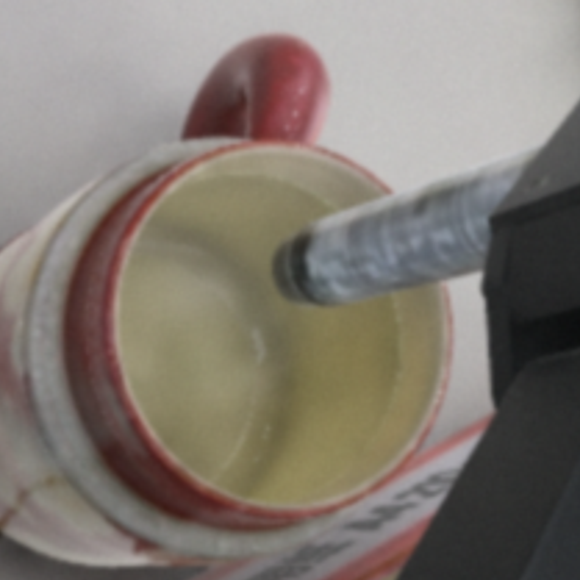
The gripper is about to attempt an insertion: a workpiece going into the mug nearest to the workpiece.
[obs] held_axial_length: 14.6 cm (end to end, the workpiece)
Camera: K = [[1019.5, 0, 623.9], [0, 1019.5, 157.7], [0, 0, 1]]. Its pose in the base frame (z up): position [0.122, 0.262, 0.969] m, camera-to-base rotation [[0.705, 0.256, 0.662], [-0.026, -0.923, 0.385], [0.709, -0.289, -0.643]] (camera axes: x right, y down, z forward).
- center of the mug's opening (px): (302, 319)
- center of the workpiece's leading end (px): (302, 271)
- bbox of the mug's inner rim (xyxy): [119, 150, 446, 505]
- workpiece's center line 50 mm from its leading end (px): (457, 225)
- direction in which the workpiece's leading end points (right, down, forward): [-0.74, 0.23, 0.63]
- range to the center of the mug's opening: 22.5 cm
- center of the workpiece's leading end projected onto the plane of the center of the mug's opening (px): (292, 275)
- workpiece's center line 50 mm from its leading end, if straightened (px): (447, 208)
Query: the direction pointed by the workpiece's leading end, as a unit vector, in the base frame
[-0.05, 0.05, -1.00]
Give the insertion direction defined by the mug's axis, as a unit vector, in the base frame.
[0.00, 0.00, -1.00]
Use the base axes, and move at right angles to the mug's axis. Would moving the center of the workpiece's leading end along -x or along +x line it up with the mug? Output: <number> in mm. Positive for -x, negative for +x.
-3.3
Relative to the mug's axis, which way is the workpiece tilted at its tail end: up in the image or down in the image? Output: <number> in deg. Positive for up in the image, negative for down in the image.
-4
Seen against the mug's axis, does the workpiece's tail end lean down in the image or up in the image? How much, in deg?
down, 4°
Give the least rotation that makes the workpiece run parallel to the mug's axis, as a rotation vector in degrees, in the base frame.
[-3, -3, 0]
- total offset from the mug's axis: 9.4 mm
